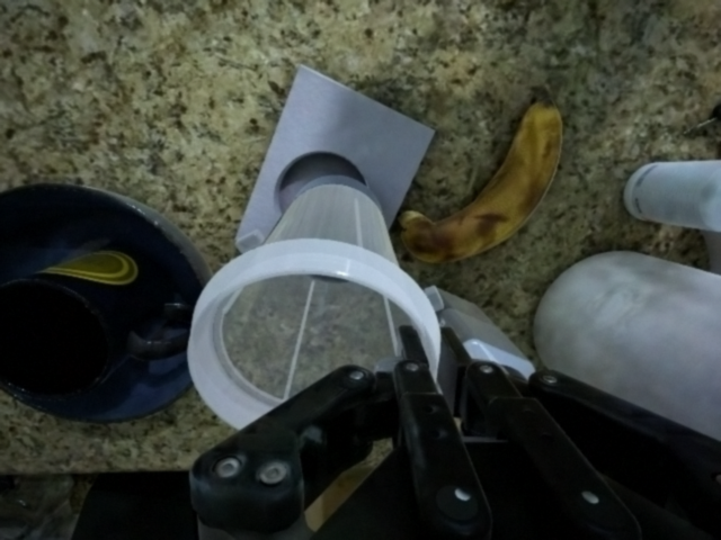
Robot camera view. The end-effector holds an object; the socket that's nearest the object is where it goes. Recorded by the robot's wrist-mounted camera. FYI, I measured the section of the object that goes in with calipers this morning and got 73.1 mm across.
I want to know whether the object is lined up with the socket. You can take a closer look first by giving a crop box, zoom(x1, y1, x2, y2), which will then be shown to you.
zoom(160, 70, 480, 390)
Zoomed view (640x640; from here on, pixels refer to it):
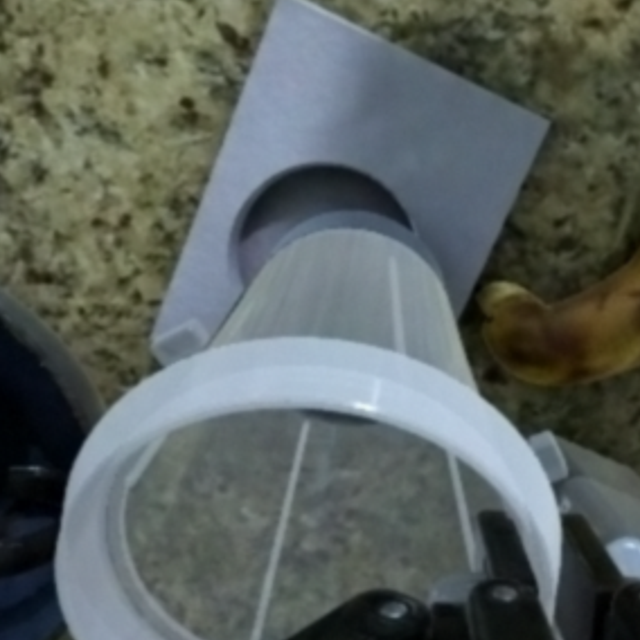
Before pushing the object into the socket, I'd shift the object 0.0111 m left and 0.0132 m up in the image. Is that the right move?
Not yet. Tilt the object's tail end 2° right and 16° up in the image, pivoting on its leading end. Then make that move, and slide it straight in.
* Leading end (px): (353, 300)
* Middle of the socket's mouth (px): (325, 263)
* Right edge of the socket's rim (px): (421, 263)
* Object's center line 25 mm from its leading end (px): (349, 327)
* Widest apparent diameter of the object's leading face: 185 px
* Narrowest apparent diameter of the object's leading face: 170 px
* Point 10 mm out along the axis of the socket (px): (323, 265)
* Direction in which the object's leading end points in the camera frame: [0.00, -0.50, 0.87]
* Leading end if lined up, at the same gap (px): (323, 265)
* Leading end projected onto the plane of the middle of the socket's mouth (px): (353, 296)
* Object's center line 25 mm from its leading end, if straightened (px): (351, 309)
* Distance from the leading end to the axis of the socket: 0.0173 m
